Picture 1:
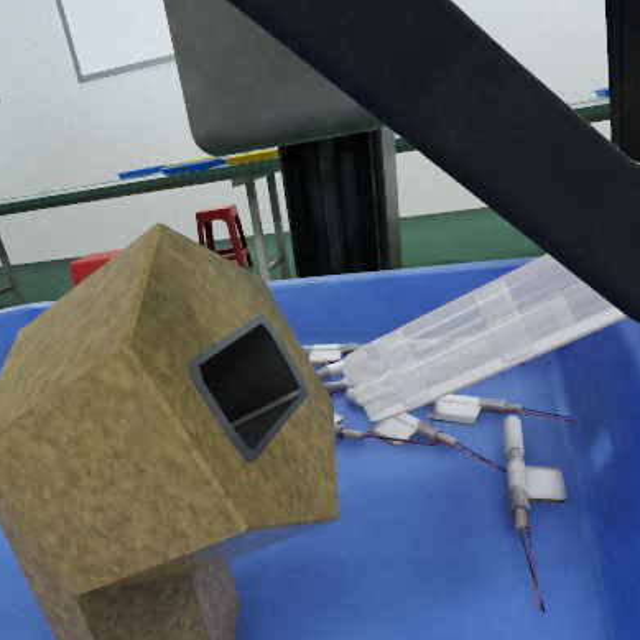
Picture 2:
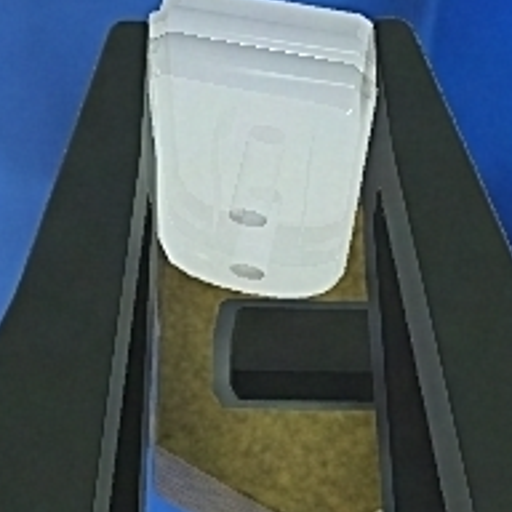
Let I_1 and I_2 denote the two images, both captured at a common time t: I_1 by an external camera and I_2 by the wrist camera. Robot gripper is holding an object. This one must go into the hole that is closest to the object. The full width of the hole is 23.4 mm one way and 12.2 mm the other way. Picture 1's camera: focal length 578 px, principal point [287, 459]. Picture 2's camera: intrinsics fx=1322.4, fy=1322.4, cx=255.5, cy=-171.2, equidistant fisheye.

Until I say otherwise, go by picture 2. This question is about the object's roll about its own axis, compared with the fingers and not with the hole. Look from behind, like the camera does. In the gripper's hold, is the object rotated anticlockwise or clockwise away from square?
It's rotated clockwise by 13 degrees.
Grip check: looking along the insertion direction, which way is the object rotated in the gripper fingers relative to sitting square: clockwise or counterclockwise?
Clockwise
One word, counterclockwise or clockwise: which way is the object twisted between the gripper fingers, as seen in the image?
clockwise
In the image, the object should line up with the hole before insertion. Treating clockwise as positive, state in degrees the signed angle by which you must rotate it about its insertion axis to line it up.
-12°
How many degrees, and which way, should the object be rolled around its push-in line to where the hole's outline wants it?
12° counterclockwise.
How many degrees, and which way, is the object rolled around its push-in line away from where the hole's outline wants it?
12° clockwise.
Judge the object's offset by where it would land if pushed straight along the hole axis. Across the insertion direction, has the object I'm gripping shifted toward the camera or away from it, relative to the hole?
It has shifted away from the camera.
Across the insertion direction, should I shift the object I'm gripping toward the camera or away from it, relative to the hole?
I should shift it toward the camera.
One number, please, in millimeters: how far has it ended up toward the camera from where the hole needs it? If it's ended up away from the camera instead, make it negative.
-6.6 mm
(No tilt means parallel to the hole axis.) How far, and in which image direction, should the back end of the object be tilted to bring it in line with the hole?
4° to the right
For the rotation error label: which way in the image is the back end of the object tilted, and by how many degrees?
Left, 4°
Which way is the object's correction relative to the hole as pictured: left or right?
Right
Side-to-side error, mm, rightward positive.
-11.4 mm
